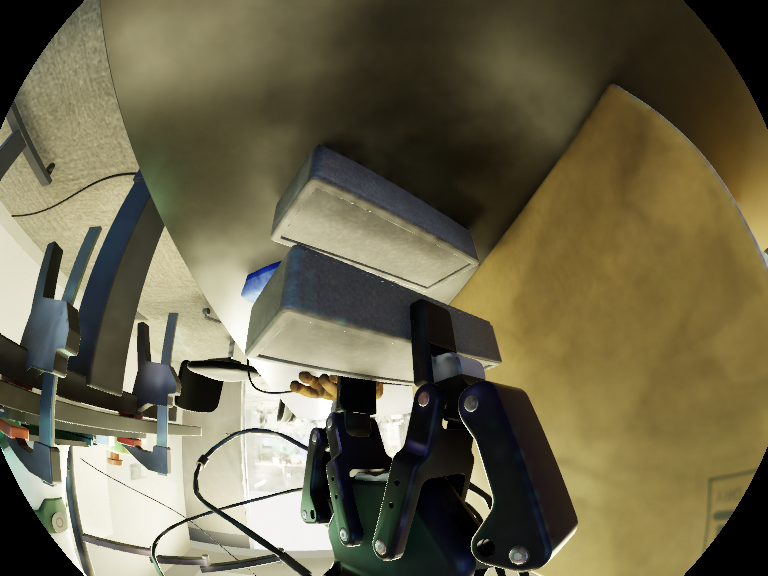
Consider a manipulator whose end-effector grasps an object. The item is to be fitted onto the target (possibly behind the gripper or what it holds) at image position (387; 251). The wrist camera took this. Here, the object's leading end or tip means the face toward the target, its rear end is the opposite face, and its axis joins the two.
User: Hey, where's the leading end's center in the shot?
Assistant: (386, 314)
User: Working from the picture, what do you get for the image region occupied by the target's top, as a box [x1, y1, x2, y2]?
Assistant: [267, 174, 482, 293]
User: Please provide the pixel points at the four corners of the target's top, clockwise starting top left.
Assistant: (312, 174), (482, 262), (427, 293), (267, 240)
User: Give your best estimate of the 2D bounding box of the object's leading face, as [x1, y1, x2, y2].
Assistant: [253, 240, 491, 350]
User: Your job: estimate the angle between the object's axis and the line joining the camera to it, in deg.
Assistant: 62
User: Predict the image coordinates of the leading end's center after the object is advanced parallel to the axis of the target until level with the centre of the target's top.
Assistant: (381, 251)
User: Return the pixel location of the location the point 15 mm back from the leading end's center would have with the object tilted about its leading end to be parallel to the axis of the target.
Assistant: (389, 342)
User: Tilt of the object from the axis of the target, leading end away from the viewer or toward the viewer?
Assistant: away
